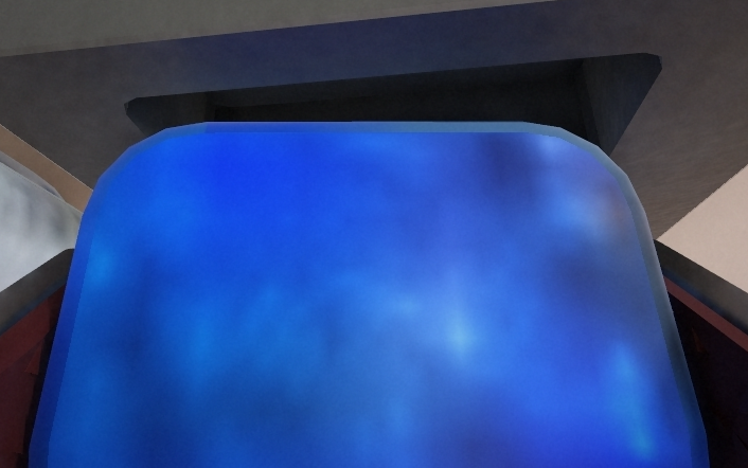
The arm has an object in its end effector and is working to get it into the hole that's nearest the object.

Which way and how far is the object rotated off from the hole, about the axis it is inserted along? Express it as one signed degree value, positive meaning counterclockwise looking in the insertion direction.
-8°
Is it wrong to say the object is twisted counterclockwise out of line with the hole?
Yes
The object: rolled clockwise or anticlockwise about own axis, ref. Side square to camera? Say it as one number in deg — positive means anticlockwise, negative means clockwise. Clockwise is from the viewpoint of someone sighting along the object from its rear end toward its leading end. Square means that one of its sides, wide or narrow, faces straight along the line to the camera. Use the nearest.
-2
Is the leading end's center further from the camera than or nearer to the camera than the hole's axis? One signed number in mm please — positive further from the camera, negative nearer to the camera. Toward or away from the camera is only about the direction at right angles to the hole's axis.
0
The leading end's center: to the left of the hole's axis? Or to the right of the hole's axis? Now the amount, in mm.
4 mm left
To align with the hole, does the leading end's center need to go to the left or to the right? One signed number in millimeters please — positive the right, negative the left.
+4
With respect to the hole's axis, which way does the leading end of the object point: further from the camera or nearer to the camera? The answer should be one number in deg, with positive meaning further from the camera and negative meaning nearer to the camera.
-1
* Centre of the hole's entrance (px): [385, 142]
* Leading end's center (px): [362, 164]
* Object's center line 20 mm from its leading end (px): [364, 301]
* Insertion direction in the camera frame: [-0.01, -0.92, 0.39]
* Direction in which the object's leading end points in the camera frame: [-0.01, -0.93, 0.38]
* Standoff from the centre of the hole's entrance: 3 mm
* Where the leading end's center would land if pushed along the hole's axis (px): [361, 144]
